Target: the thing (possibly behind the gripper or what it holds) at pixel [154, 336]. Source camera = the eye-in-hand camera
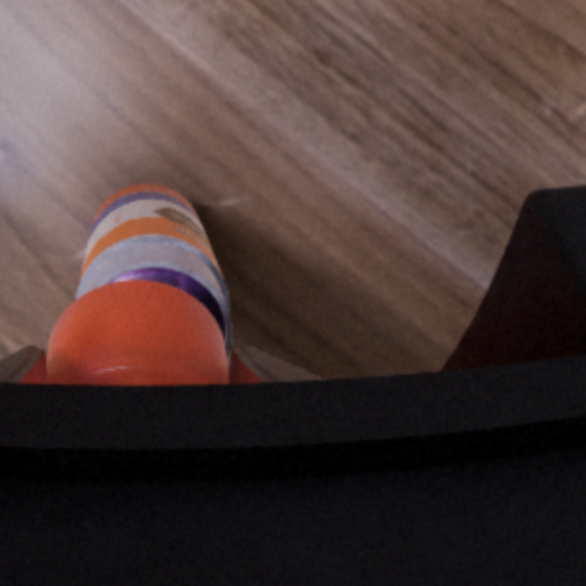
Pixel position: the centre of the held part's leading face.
(136, 356)
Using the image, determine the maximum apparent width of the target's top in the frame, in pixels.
157
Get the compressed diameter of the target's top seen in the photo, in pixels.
145
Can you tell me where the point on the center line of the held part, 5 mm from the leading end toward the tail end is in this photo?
(136, 371)
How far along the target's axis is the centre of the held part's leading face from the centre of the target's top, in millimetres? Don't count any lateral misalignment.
Hard to tell when looking along the axis: about 2 to 21 mm. A side view would settle it.
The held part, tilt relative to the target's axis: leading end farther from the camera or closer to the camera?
closer
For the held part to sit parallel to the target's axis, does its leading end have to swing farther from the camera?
yes
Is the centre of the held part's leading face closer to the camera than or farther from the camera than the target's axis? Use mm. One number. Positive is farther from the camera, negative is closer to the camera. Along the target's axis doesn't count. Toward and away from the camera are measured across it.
2.0
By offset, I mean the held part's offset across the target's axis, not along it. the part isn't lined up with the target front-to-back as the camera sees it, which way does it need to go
forward, toward the camera
